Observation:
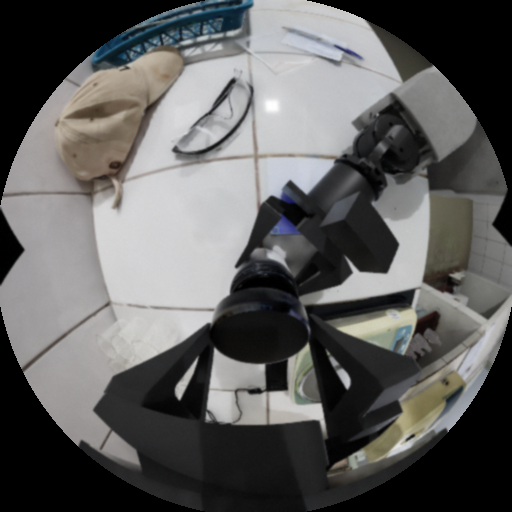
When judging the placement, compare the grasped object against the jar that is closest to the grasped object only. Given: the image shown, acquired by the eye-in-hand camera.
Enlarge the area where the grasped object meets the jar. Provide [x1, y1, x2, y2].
[190, 220, 350, 380]
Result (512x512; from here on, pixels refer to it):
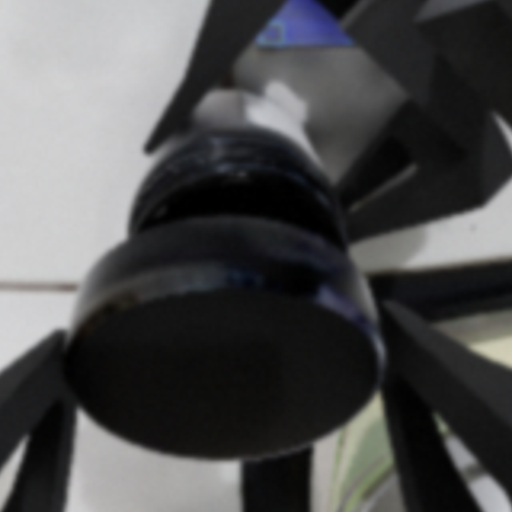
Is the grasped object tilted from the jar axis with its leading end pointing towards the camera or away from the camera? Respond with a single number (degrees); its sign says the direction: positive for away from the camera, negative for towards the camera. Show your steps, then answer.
If it were straight, the grasped object would be seen about 35° from end-on
It's seen about 50° from end-on
Its back end leans 50 - 35 = 15° away from the camera, so its leading end points towards the camera
So: -15
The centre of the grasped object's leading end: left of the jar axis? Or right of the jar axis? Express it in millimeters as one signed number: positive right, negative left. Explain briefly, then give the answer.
Leading end at (223, 329), jar at (237, 280)
Gap along the axis ≈ 23.1 mm
Pushed straight on, it lands at (223, 278)
Its miss has a component of 14.1 px left
Scale that way ≈ 3.97 px/mm
Offset = 14.1 / 3.97 = 3.6 mm
So: -3.6
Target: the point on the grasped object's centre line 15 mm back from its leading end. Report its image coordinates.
(225, 385)
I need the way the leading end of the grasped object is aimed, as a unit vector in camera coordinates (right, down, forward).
[-0.01, -0.48, 0.88]
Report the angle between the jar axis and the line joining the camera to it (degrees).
30°
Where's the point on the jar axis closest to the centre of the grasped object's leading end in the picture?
(240, 331)
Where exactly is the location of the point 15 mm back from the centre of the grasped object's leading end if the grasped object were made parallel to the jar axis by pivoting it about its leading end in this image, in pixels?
(223, 372)
